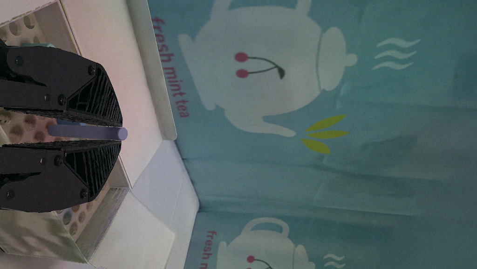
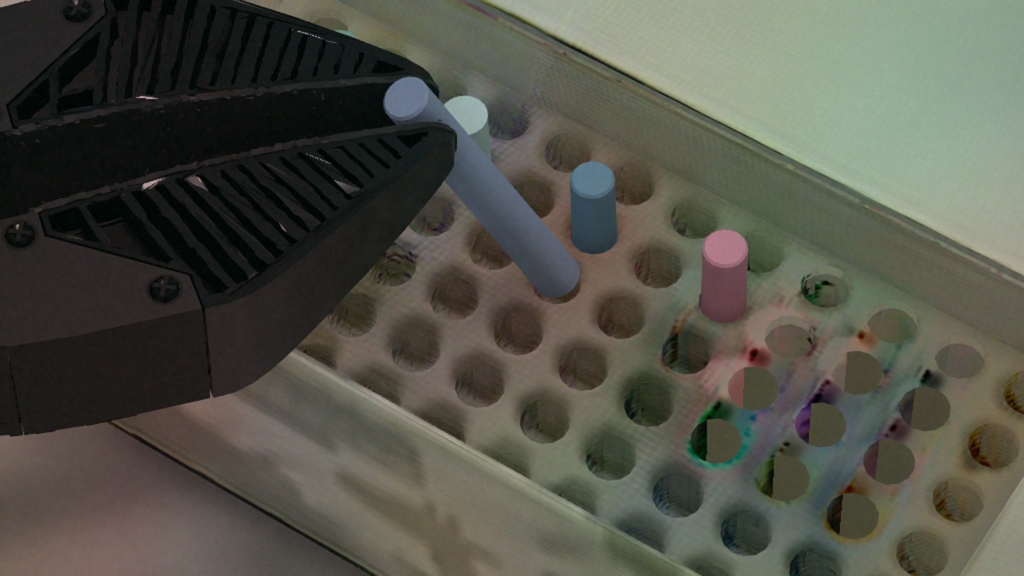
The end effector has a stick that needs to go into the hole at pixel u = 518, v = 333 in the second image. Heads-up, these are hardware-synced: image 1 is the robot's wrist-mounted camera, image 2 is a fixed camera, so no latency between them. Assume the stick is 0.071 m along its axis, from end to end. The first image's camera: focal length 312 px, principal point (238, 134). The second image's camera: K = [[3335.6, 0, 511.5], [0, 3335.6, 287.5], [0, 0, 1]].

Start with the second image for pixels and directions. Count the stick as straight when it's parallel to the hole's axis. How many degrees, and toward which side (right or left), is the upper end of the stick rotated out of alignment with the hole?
19° to the left
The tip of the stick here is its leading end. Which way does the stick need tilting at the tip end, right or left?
Left
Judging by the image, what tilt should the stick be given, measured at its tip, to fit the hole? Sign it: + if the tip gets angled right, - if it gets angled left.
-19°
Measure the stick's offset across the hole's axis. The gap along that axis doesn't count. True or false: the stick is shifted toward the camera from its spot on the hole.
False
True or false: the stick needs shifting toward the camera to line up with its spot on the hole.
True
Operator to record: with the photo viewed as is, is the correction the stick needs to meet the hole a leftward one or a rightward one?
Leftward
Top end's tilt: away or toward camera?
toward
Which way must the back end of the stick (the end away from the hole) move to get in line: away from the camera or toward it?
Away from the camera
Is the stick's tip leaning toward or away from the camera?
It's leaning away from the camera.
